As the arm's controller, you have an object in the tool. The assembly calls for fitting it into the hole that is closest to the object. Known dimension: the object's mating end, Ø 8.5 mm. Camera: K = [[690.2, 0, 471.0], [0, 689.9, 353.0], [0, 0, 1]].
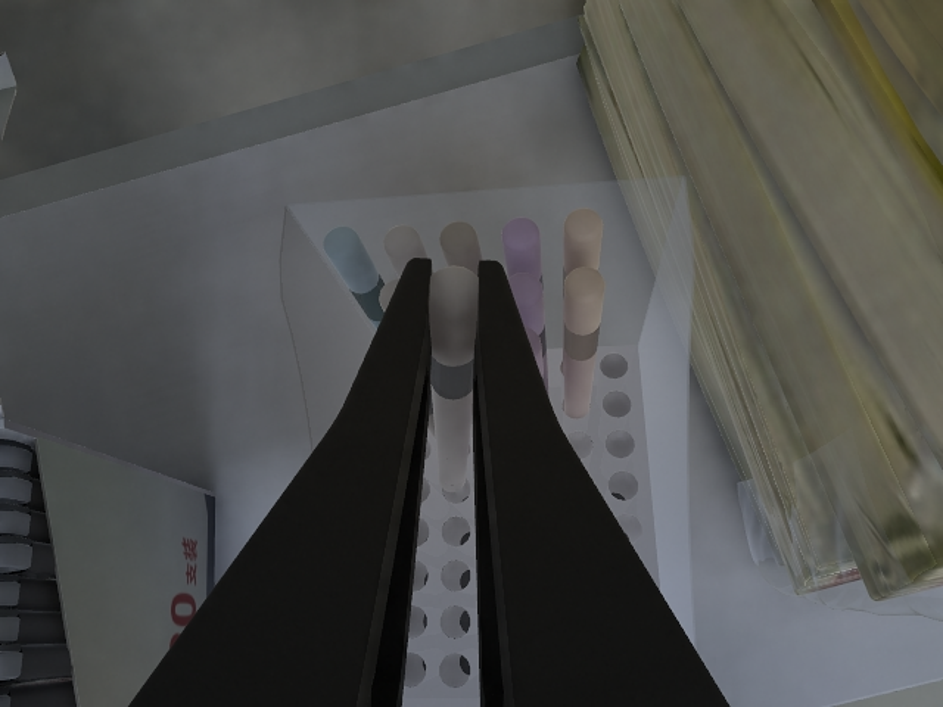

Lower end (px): (452, 480)
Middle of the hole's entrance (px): (456, 488)
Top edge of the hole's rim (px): (456, 474)
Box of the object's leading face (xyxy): [438, 466, 465, 493]
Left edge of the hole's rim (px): (441, 489)
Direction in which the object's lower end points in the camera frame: [-0.03, 0.37, 0.93]
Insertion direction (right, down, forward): [0.13, 0.35, 0.93]
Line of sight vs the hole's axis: 12.9°

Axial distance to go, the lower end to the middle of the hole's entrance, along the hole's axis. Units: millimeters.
Unclear from nearly end-on: about 0 to 16 mm. A side view would help.
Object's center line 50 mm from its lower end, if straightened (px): (422, 444)
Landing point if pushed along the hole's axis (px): (455, 484)

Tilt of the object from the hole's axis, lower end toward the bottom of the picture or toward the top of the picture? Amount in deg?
Down, 0.8°

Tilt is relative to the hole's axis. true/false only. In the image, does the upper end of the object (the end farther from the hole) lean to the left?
false
